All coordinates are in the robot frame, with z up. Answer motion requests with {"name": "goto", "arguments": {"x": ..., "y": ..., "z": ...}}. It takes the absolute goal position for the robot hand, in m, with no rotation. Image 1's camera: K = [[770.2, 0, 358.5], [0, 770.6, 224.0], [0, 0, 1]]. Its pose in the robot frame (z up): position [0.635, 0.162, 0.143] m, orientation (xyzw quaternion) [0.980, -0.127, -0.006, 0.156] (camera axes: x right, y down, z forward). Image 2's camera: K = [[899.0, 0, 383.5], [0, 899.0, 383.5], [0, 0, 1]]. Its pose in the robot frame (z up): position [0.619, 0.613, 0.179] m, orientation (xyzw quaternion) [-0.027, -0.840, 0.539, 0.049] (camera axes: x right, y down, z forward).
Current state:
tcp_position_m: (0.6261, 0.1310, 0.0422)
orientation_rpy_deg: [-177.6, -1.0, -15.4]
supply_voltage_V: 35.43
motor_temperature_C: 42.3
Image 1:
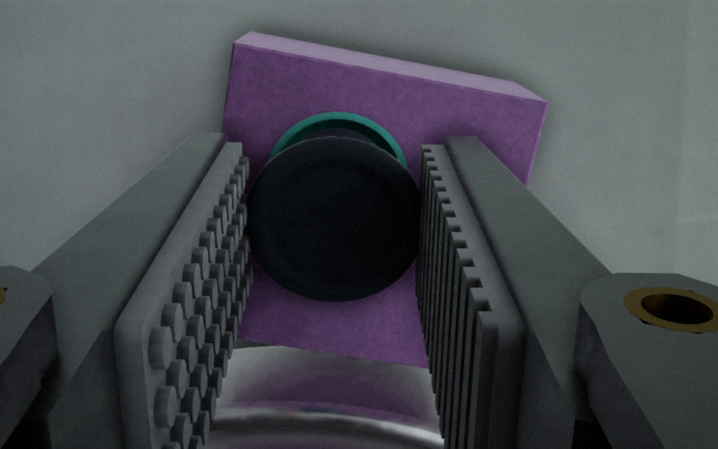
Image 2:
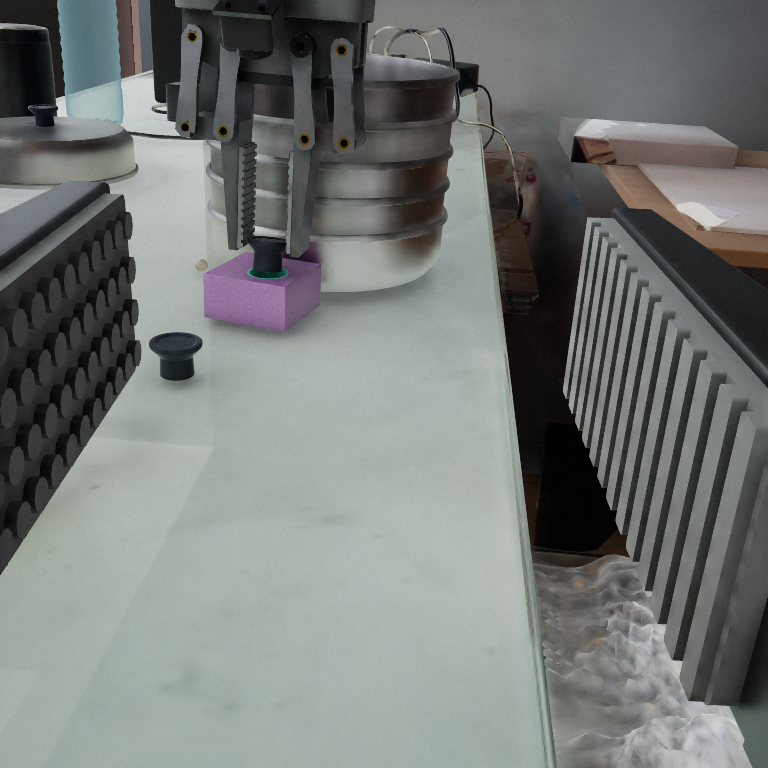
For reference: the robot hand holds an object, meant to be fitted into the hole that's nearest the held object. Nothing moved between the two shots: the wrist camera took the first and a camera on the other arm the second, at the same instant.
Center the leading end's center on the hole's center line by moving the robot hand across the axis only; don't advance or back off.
{"name": "goto", "arguments": {"x": 0.6257, "y": 0.1294, "z": 0.0422}}
